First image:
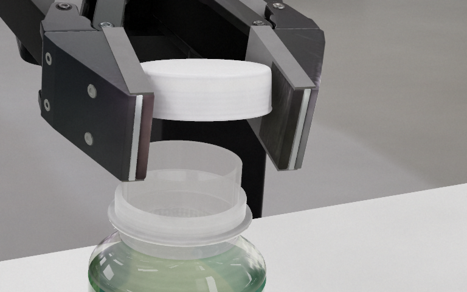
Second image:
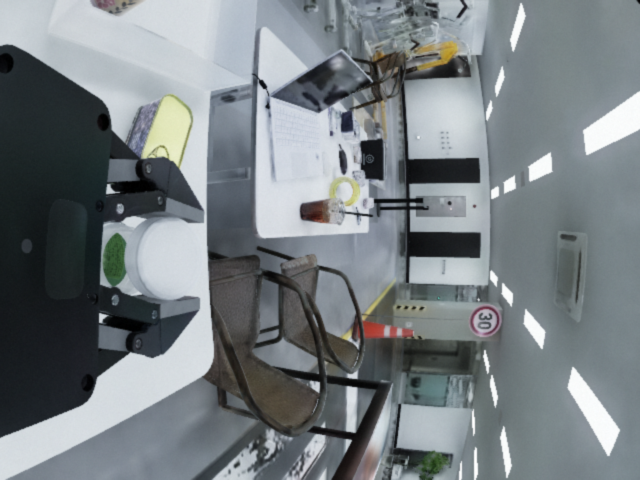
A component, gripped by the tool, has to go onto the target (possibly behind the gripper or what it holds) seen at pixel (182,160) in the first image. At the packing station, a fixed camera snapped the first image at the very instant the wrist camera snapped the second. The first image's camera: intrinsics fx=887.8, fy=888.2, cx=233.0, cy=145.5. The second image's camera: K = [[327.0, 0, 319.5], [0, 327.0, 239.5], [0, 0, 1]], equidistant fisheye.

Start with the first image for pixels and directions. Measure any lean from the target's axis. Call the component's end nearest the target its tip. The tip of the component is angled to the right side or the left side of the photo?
It is angled to the right side.
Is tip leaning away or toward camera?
toward
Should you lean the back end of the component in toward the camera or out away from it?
toward
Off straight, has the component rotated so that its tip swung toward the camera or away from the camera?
Toward the camera
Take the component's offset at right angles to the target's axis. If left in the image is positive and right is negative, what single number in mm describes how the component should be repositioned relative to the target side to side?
+4.6 mm
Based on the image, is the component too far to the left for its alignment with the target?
No
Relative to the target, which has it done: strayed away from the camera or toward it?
toward
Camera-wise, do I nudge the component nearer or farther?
farther
